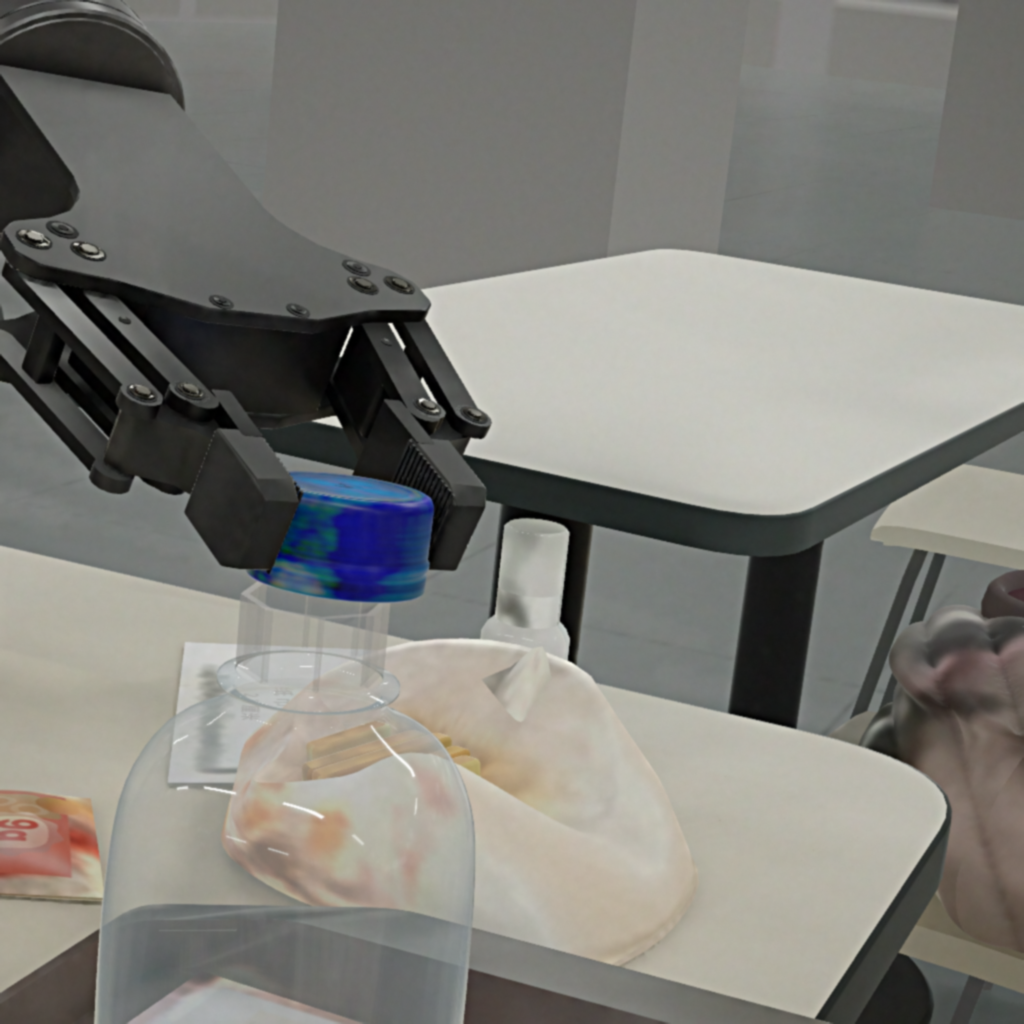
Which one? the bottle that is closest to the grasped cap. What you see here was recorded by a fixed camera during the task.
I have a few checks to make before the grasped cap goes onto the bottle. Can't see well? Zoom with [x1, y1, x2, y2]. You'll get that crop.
[180, 400, 500, 720]
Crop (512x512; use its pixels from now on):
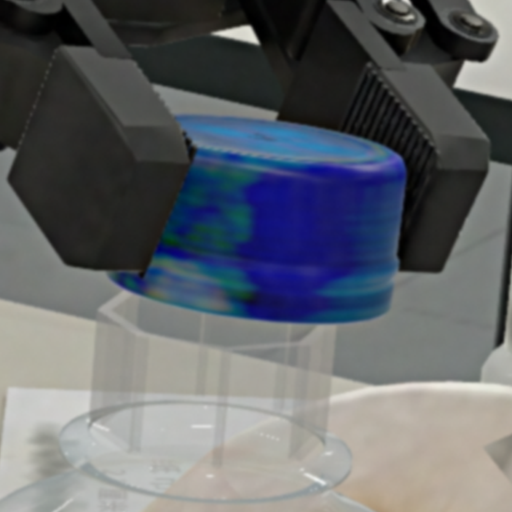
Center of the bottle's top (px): [217, 315]
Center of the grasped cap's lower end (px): [247, 292]
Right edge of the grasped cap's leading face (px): [390, 310]
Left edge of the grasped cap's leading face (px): [103, 273]
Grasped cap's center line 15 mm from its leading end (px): [265, 157]
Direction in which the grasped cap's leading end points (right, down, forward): [-0.14, 0.98, 0.15]
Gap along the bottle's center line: 3.7 mm
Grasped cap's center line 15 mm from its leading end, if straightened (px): [259, 158]
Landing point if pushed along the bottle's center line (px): [244, 324]
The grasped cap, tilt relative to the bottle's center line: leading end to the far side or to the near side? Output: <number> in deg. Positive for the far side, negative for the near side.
-5
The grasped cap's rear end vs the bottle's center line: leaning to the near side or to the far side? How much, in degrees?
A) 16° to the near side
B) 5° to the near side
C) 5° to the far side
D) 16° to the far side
C
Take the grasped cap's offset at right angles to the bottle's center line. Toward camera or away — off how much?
2.4 mm toward the camera.
